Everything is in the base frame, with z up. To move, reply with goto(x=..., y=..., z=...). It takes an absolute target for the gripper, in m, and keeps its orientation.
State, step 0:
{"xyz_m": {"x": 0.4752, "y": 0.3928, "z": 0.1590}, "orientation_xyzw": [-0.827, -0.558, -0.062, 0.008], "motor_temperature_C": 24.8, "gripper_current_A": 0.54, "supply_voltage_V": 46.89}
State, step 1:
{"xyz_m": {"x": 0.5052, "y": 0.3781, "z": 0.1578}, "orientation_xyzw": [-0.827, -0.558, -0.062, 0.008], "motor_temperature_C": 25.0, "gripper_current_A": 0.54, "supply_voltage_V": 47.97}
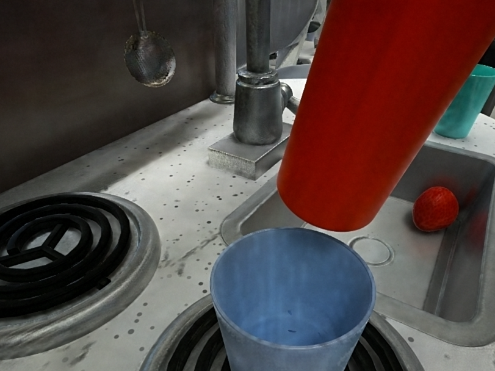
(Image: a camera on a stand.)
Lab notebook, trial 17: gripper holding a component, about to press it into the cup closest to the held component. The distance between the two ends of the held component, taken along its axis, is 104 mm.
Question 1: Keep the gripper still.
goto(x=0.5052, y=0.3781, z=0.1578)
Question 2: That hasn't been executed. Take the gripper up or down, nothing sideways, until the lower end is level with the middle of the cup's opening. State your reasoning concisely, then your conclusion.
Now at {"x": 0.5052, "y": 0.3781, "z": 0.1578}
Move by {"x": 0.0000, "y": 0.0000, "z": -0.0142}
x: 0.5052 + 0.0000 = 0.5052
y: 0.3781 + 0.0000 = 0.3781
z: 0.1578 - 0.0142 = 0.1436
=> goto(x=0.5052, y=0.3781, z=0.1436)
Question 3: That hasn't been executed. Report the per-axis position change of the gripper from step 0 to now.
{"x": 0.0300, "y": -0.0147, "z": -0.0012}
